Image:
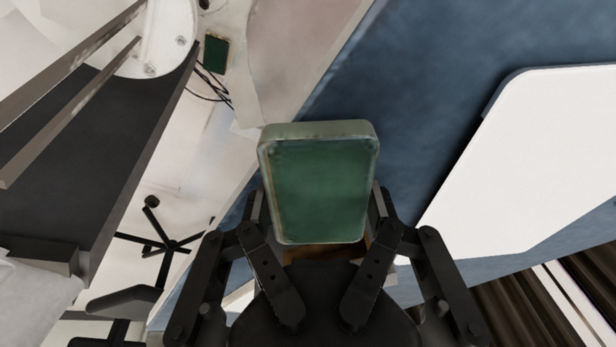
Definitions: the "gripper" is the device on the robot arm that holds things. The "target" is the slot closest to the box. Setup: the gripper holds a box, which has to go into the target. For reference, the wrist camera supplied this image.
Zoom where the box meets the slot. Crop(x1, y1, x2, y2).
crop(160, 70, 430, 340)
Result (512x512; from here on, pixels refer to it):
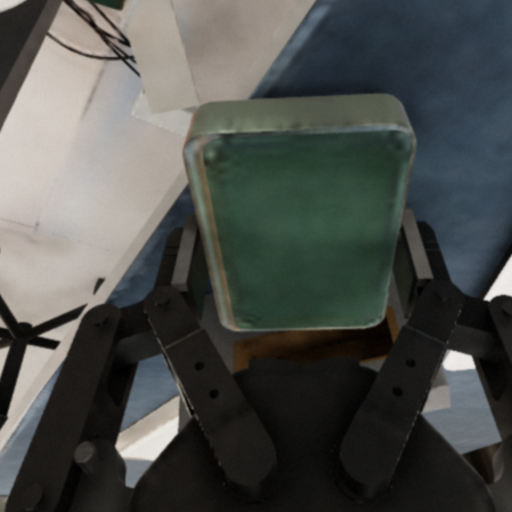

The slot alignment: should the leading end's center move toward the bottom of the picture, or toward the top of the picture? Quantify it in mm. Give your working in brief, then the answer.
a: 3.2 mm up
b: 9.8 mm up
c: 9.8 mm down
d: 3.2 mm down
Leading end at [301, 312], slot at [313, 347]
Gap along the axis ≈ 19.2 mm
Pushed straight in, it lands at [311, 328]
Its miss has a component of 19.1 px toward the top of the picture
Scale that way ≈ 1.94 px/mm
Offset = 19.1 / 1.94 = 9.8 mm
=> c

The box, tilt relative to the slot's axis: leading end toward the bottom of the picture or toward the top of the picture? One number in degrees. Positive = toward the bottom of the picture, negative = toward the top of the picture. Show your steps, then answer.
Leading end at [301, 312]
50 mm back along its center line: [299, 240]
If it were straight, that would be at [267, 258]
The difference has a component of 16.1 px toward the top of the picture
At about 2.11 px/mm, that's 16.1 / 2.11 = 7.6 mm
Its rear end leans asin(7.6 / 50) = 9° that way, so its leading end points toward the bottom of the picture
=> 9

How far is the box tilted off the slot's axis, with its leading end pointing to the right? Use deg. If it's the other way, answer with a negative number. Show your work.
Leading end at [301, 312]
50 mm back along its center line: [299, 240]
If it were straight, that would be at [267, 258]
The difference has a component of 31.0 px to the right
At about 2.43 px/mm, that's 31.0 / 2.43 = 12.8 mm
Its rear end leans asin(12.8 / 50) = 15° that way, so its leading end points to the left
=> -15

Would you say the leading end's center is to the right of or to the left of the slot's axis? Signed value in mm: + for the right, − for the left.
-0.5

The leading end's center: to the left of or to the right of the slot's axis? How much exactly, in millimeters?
0.5 mm left

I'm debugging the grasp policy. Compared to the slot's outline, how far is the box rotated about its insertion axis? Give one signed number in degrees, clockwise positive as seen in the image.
4°
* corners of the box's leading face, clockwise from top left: [234, 297], [367, 293], [373, 329], [231, 332]
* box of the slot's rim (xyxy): [240, 309, 396, 385]
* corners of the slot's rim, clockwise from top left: [240, 342], [384, 309], [396, 353], [241, 385]
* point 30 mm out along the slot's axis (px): [296, 322]
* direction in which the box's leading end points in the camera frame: [0.04, 0.75, 0.66]
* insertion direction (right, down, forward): [0.30, 0.61, 0.73]
